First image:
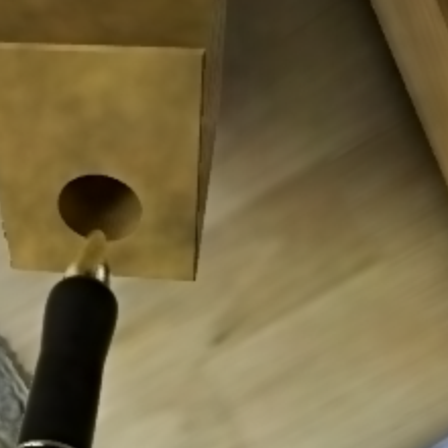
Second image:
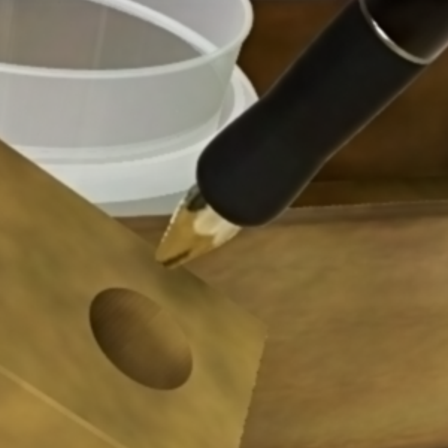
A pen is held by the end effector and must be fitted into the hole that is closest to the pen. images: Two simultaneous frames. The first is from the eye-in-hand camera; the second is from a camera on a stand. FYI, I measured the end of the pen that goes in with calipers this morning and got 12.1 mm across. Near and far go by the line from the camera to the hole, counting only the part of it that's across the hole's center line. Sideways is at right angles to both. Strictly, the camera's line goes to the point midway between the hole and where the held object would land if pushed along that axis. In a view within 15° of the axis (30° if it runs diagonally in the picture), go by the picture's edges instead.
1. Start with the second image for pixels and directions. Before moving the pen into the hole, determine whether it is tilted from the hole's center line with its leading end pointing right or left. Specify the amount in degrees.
0 degrees

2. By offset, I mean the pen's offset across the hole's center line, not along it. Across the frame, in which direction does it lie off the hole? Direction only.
left

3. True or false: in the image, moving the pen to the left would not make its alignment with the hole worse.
False

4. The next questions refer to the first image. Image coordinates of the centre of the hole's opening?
(100, 209)

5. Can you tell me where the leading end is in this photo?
(97, 234)

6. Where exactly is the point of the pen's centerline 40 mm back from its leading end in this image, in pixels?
(58, 426)

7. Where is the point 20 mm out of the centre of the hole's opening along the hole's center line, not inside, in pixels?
(82, 292)

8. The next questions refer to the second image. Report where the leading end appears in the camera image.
(163, 261)

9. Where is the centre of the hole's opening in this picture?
(141, 338)

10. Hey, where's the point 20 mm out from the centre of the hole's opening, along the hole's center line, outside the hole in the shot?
(234, 246)

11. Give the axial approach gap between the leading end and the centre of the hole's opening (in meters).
0.0110 m

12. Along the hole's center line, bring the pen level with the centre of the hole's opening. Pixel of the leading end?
(114, 311)

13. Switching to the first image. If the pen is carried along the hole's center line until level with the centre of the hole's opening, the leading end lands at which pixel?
(106, 189)
